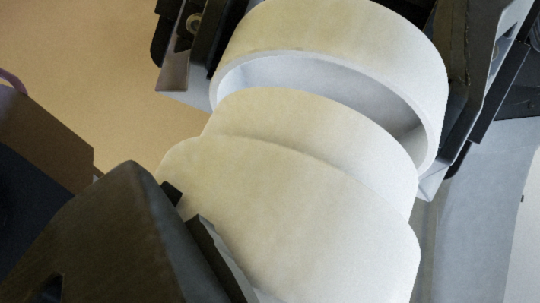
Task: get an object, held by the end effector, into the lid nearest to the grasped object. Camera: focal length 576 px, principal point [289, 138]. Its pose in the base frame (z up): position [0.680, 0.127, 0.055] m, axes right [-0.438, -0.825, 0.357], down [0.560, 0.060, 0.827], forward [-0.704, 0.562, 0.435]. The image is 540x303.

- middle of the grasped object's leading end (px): [311, 158]
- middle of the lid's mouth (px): [318, 130]
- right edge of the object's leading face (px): [413, 199]
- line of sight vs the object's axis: 61°
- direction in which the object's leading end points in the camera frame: [0.35, -0.79, 0.50]

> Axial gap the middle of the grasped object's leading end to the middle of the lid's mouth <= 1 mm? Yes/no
no
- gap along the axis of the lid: 6.3 mm
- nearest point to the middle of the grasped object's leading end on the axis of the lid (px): [306, 166]
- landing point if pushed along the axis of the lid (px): [323, 121]

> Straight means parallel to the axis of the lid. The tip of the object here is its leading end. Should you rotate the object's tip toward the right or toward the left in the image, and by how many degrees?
Toward the left, 4°

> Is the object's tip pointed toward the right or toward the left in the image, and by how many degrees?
Toward the right, 4°

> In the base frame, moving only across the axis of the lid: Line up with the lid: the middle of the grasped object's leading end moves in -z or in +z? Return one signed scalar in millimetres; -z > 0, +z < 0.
-1.7

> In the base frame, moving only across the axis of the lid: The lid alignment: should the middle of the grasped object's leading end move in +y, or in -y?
+y

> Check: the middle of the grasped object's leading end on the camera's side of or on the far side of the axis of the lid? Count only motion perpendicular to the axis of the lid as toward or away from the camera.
camera's side

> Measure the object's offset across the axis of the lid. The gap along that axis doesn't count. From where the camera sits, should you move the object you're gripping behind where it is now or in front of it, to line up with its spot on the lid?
Behind

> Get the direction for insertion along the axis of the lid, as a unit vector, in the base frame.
[-0.94, 0.00, -0.35]

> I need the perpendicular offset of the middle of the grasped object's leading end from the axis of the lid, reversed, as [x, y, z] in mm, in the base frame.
[-0.6, 1.8, 1.7]
